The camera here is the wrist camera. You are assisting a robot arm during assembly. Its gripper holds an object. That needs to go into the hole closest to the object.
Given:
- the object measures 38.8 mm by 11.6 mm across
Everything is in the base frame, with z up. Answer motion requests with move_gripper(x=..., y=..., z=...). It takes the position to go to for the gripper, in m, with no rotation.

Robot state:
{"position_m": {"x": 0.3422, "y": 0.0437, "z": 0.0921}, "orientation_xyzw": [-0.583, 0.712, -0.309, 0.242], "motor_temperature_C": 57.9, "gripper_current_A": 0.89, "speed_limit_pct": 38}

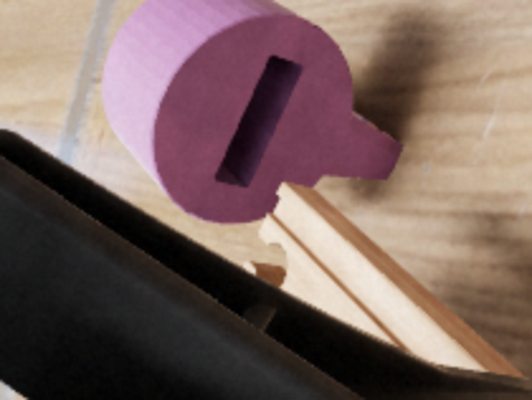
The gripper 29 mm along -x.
move_gripper(x=0.3132, y=0.0437, z=0.0921)
